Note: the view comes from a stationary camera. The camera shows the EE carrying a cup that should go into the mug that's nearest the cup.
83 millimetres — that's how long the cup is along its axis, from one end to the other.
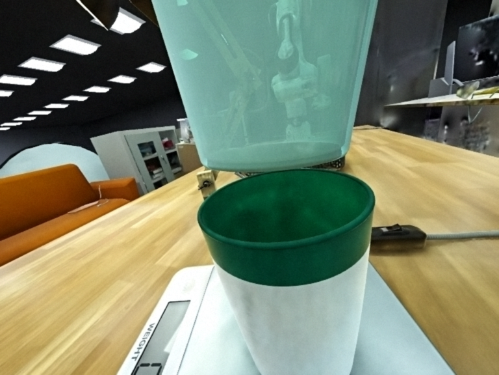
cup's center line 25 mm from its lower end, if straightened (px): (261, 92)
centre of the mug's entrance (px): (276, 192)
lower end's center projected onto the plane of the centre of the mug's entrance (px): (275, 191)
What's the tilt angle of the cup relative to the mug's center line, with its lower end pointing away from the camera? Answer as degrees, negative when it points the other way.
-2
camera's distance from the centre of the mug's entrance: 8.2 cm
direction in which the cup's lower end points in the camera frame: [0.10, 0.94, 0.32]
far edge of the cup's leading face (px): (269, 148)
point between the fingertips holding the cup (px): (261, 14)
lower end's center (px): (270, 156)
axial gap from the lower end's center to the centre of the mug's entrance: 17 mm
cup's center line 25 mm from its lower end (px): (266, 92)
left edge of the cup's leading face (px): (206, 161)
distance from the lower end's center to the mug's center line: 0 mm
